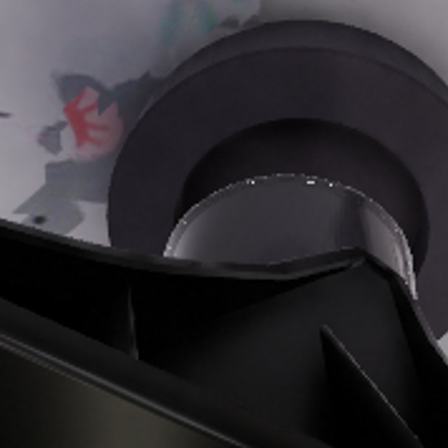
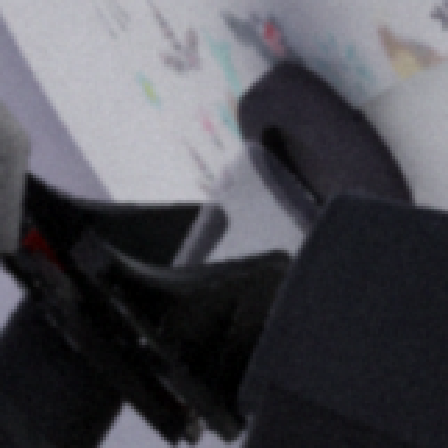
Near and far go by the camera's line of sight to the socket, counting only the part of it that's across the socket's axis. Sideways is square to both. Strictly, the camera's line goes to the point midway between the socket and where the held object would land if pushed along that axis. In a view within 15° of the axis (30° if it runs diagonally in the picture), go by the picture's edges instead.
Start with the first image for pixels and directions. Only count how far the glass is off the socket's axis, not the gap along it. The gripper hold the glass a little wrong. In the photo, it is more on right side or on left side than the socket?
Left side
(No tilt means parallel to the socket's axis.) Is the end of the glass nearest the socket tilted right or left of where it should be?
left
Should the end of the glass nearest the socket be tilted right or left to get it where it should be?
right
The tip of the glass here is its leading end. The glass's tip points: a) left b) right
a
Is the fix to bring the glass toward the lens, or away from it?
Toward the lens, 7.5 mm.
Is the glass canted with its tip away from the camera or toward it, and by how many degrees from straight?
Tip toward the camera, 7°
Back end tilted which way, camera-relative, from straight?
Away from the camera.
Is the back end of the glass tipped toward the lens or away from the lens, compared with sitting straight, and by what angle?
Away from the lens, 7°
